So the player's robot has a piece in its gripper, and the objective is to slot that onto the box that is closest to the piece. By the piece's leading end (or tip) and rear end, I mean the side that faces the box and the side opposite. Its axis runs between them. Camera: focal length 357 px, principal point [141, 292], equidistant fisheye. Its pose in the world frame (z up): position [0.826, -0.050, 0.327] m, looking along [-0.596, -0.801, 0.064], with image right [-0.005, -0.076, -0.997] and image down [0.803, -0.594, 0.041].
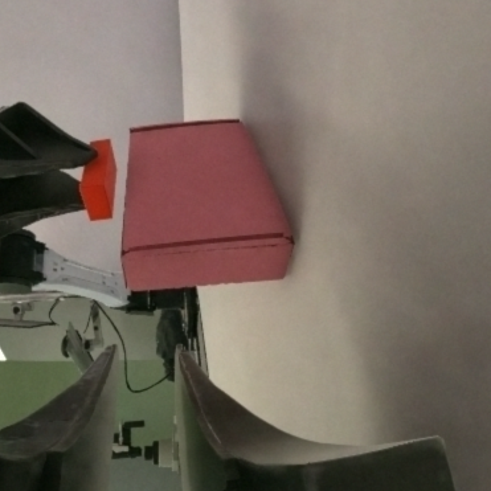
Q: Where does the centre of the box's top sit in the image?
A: [128, 195]

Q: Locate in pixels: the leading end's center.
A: [111, 176]

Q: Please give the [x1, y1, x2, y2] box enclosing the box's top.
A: [120, 129, 132, 291]

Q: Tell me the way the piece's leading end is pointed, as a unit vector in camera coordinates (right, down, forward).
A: [0.99, -0.08, -0.11]

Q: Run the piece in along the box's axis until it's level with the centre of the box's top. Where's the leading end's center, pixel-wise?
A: [126, 175]

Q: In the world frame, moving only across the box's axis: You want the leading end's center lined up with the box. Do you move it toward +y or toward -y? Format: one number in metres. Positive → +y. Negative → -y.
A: -0.0126

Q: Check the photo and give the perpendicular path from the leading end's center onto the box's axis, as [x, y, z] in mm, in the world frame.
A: [3.9, -12.6, 0.0]

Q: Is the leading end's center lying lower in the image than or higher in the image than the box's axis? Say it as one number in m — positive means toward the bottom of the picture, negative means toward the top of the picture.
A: -0.0125

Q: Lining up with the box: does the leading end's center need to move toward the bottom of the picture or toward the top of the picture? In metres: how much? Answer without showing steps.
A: 0.0125 m down

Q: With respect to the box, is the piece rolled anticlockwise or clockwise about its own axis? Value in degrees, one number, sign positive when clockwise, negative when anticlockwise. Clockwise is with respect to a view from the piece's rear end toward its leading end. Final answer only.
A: 0.1

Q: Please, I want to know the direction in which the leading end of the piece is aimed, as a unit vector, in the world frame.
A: [0.00, 0.06, -1.00]

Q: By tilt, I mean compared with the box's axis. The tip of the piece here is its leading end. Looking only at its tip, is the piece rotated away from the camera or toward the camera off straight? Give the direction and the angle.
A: Toward the camera, 1.9°

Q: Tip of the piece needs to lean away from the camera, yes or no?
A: Yes

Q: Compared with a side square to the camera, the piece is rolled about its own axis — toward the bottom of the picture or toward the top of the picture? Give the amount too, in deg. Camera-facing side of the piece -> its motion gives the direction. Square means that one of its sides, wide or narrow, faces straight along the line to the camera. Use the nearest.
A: 34.0° down

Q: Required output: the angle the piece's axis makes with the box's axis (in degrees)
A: 3.4
